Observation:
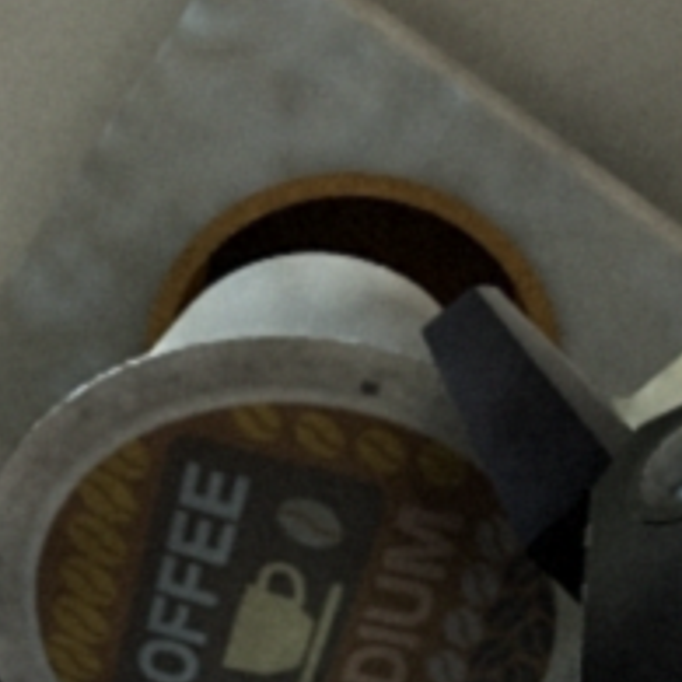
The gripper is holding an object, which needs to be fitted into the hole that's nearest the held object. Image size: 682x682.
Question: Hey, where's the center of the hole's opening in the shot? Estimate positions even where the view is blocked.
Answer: (351, 377)
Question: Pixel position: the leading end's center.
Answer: (317, 404)
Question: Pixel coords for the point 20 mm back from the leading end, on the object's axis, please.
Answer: (307, 487)
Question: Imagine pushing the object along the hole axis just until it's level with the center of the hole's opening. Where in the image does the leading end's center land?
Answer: (318, 393)
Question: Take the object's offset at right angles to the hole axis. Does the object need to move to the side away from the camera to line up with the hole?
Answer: No
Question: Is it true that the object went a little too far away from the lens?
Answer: Yes
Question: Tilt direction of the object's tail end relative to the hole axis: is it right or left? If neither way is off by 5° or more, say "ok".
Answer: ok
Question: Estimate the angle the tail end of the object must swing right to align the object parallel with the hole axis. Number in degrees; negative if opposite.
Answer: -1
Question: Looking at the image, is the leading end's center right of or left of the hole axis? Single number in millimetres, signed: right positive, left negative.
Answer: -3.5
